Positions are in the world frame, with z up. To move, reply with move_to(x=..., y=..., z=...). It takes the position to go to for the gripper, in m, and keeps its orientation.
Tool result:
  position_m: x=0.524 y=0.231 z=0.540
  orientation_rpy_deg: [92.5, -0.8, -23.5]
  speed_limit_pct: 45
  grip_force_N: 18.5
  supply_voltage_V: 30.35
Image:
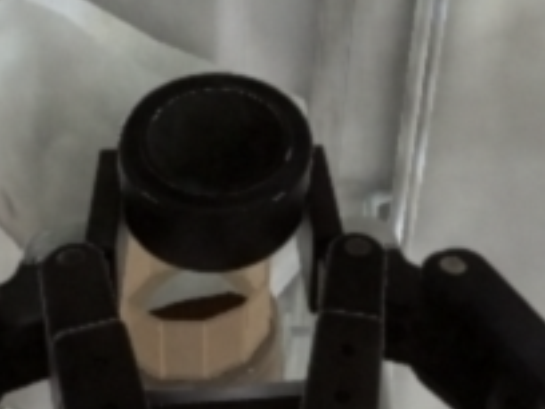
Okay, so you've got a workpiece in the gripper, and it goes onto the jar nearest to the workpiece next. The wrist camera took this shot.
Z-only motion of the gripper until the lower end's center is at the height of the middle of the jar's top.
move_to(x=0.524, y=0.231, z=0.528)
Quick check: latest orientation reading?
[92.5, -0.8, -23.5]
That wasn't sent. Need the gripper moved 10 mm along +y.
move_to(x=0.524, y=0.241, z=0.540)
